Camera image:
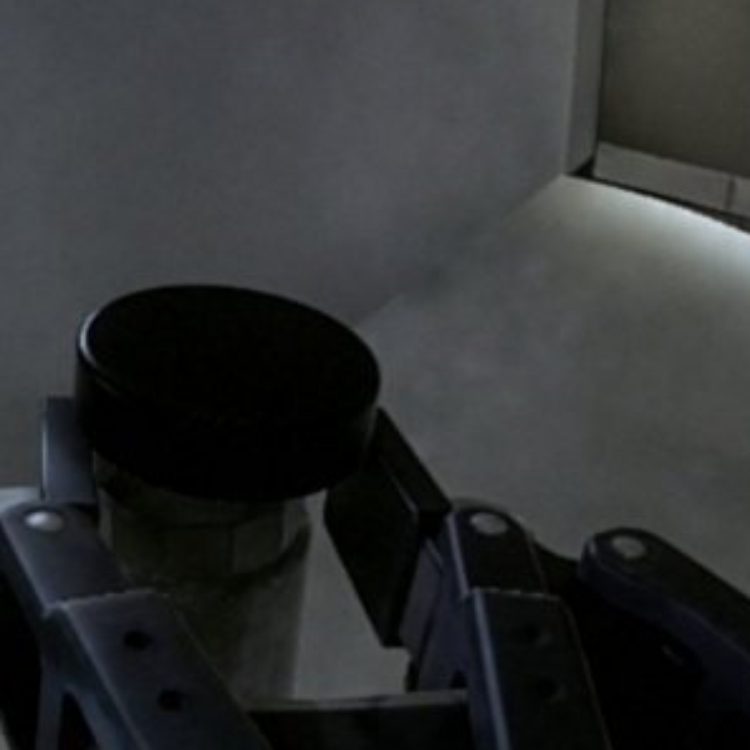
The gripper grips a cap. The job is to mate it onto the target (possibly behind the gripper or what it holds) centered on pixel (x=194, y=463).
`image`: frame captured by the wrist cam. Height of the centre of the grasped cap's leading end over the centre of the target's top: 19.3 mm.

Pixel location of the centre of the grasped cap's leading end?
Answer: [221, 416]
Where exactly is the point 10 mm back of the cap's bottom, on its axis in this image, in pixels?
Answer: [230, 357]
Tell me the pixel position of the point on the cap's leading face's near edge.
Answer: [221, 503]
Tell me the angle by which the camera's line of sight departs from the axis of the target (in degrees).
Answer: 57
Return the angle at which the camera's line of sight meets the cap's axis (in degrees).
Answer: 60
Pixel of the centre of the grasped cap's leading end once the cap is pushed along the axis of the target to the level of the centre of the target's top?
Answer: [218, 520]
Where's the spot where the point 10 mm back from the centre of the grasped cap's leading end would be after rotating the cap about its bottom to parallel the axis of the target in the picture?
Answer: [222, 357]
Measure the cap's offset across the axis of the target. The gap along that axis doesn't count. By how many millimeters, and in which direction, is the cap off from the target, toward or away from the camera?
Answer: 16.4 mm toward the camera
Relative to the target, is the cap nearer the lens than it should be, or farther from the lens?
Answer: Nearer
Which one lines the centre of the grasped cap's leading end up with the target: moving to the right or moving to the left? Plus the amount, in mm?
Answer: 4.2 mm left
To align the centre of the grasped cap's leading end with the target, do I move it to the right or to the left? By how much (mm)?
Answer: 4.2 mm left
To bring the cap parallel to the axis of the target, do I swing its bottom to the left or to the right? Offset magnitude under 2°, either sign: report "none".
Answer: Right
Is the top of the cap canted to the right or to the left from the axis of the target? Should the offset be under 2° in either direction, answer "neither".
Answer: Right
